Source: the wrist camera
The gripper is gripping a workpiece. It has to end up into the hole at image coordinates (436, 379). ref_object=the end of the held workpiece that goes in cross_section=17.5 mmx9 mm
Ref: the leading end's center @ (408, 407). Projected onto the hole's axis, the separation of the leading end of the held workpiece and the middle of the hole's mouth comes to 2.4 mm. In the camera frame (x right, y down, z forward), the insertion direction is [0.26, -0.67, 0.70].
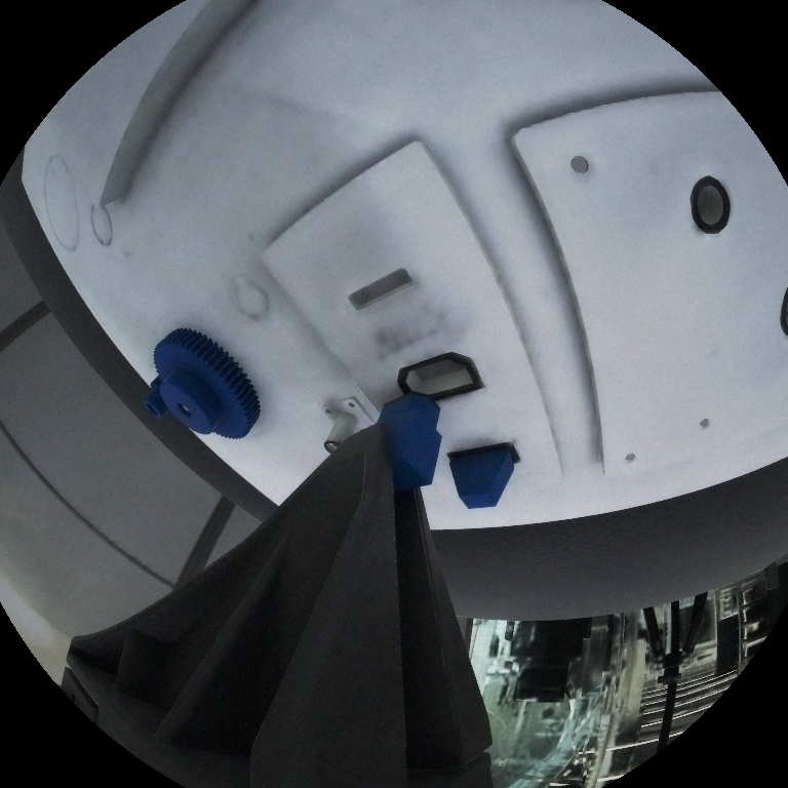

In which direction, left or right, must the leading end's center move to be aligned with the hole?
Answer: Right

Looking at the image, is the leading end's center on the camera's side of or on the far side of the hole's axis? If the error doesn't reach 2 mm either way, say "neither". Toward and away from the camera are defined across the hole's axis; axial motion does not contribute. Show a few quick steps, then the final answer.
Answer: Leading end at (408, 407), hole at (436, 379)
Gap along the axis ≈ 2.4 mm
Pushed straight in, it lands at (409, 402)
Its miss has a component of 29.3 px away from the camera
Scale that way ≈ 2.53 px/mm
Offset = 29.3 / 2.53 = 11.6 mm
Answer: Far side

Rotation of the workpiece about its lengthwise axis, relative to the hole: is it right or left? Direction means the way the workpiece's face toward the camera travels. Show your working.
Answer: Across its leading end, its midline runs from (398, 397) to (417, 417)
Matched to the hole, that would run from (400, 397) to (415, 418)
So it's rolled about 8° left
Answer: Left

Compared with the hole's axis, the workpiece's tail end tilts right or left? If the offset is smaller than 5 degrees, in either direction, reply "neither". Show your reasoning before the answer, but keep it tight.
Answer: Leading end at (408, 407)
10 mm back along its center line: (399, 433)
If it were straight, that would be at (399, 433)
The difference has a component of 0.1 px right
At about 3.66 px/mm, that's 0.1 / 3.66 = 0.0 mm
Its tail end leans asin(0.0 / 10) = 0° that way
Answer: neither

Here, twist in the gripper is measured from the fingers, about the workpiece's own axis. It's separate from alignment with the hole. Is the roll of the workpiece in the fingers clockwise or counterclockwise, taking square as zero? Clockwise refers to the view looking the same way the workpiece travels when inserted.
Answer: Counterclockwise
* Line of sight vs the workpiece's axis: 47 degrees
